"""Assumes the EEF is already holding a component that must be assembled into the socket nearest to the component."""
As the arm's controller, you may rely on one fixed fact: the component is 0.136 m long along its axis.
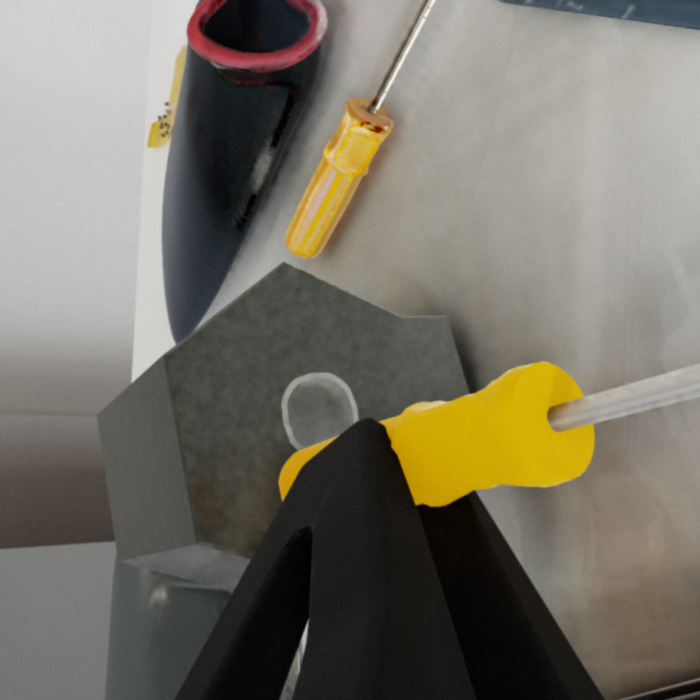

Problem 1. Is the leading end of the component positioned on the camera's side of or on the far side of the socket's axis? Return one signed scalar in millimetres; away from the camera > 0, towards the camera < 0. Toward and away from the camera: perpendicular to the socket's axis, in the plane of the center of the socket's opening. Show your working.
Leading end at [305, 487], socket at [321, 414]
Gap along the axis ≈ 13.4 mm
Pushed straight in, it lands at [269, 497]
Its miss has a component of 74.8 px towards the camera
Scale that way ≈ 5.19 px/mm
Offset = 74.8 / 5.19 = 14.4 mm
So: -14.4

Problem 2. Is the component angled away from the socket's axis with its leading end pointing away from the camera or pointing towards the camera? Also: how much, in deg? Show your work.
Leading end at [305, 487]
50 mm back along its center line: [547, 420]
If it were straight, that would be at [524, 422]
The difference has a component of 23.0 px away from the camera
At about 6.82 px/mm, that's 23.0 / 6.82 = 3.4 mm
Its back end leans asin(3.4 / 50) = 4° that way, so its leading end points towards the camera
So: Towards, 4 degrees

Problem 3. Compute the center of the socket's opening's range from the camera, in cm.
13.6 cm

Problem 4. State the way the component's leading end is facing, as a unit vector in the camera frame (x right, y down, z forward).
[-0.60, 0.38, 0.70]
